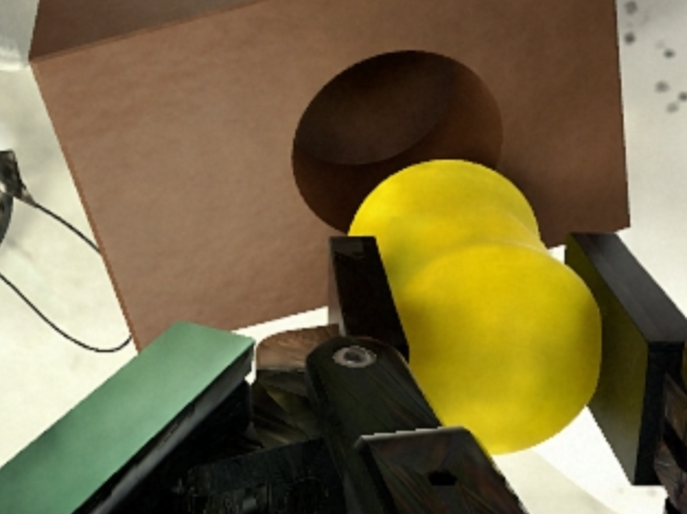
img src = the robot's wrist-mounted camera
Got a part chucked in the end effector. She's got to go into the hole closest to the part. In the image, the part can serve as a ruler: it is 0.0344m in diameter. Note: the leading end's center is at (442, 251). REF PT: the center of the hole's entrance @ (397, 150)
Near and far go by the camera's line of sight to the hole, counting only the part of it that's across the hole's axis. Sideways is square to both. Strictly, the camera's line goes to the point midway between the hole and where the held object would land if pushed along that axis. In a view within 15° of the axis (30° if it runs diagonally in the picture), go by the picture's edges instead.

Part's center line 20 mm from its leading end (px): (463, 295)
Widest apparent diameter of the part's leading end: 195 px
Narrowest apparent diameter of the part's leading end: 177 px
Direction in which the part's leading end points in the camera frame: [0.01, -0.29, 0.96]
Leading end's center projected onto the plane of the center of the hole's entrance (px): (434, 235)
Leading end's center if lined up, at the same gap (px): (405, 164)
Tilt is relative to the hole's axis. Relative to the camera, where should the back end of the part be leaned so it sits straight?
Away from the camera
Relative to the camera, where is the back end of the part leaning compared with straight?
Toward the camera
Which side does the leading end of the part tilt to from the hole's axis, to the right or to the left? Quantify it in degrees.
0°
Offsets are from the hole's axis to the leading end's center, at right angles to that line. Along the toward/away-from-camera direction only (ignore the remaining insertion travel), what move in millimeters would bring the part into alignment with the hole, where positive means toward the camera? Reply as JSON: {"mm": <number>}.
{"mm": 19.8}
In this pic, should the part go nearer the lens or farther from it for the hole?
Nearer
